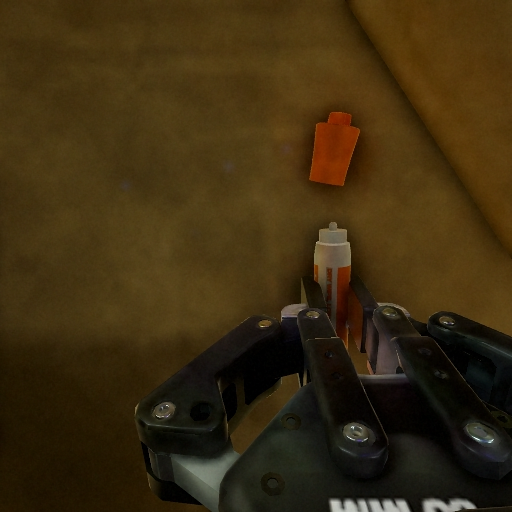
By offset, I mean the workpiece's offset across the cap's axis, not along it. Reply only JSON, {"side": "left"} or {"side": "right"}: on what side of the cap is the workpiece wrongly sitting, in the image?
{"side": "right"}

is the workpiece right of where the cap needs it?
yes

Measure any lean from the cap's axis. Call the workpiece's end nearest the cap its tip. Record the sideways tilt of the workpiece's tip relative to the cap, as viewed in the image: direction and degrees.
Left, 11°
